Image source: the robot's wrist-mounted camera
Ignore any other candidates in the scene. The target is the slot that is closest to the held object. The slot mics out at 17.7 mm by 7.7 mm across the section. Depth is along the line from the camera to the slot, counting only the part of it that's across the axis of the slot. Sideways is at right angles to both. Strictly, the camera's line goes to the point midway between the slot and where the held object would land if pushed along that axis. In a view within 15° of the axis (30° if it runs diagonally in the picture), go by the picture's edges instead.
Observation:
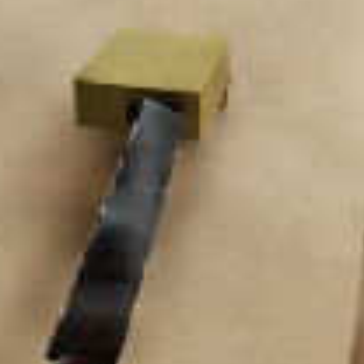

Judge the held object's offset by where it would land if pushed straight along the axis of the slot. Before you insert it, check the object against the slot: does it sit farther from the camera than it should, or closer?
Closer
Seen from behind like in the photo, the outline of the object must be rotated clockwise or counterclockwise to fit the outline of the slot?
counterclockwise
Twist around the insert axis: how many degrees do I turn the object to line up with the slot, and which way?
25°, counterclockwise
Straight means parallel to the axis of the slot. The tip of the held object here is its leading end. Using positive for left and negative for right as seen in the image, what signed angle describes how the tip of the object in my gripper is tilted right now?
7°
